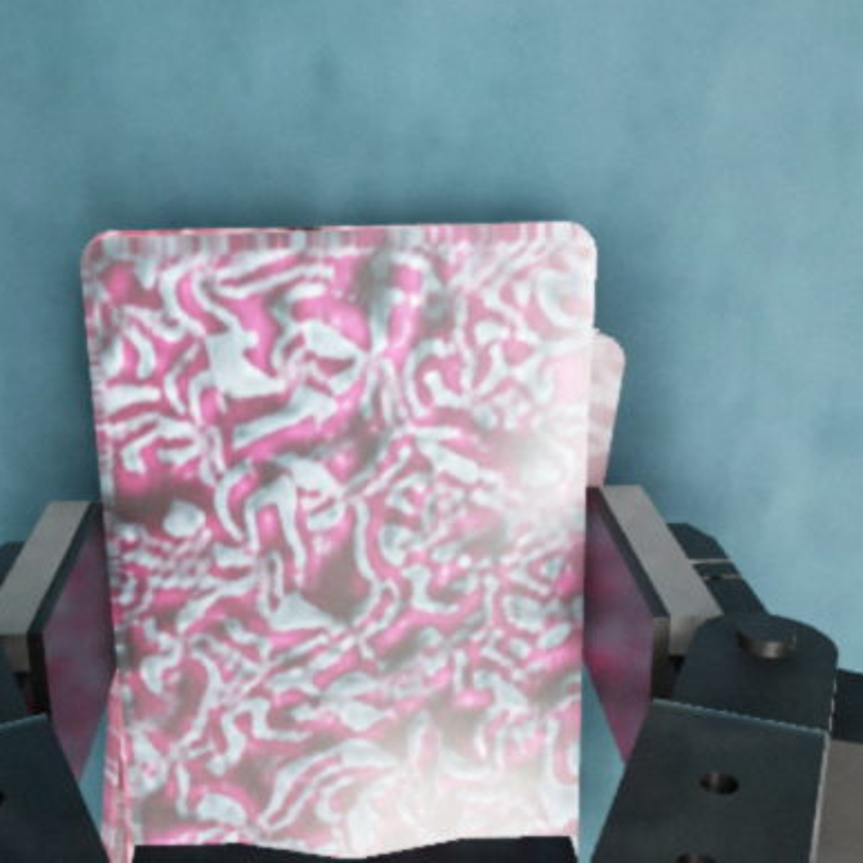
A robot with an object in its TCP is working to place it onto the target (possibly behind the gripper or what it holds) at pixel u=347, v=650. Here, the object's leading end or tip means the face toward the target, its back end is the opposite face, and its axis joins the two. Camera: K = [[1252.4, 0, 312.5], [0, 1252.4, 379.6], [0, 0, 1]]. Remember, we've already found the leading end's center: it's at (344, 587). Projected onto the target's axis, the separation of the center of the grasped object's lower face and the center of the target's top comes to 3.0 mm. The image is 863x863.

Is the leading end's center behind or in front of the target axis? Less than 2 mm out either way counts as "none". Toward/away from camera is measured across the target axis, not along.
in front
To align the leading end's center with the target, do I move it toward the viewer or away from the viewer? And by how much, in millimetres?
10 mm away
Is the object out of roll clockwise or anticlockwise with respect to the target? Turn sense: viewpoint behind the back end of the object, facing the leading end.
anticlockwise
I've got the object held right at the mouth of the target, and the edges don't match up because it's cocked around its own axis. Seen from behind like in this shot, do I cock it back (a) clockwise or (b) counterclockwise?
a
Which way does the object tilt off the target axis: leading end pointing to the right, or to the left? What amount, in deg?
1° right
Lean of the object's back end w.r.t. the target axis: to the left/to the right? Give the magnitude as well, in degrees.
1° left
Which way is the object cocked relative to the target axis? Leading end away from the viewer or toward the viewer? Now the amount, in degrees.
0°
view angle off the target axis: 29°
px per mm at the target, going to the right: 7.7
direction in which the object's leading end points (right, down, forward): [0.01, -0.28, 0.96]
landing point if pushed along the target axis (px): (343, 576)
